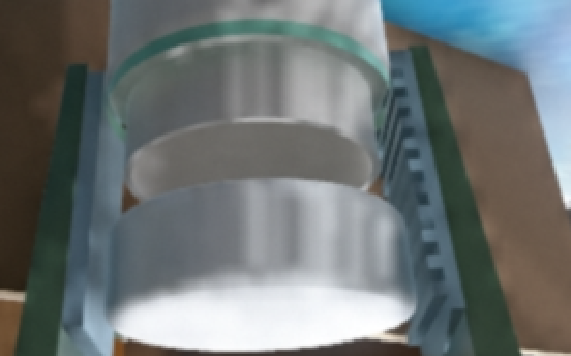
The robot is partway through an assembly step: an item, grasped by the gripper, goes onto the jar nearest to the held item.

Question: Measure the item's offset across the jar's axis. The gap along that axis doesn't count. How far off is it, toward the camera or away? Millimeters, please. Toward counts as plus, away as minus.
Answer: -7.5 mm
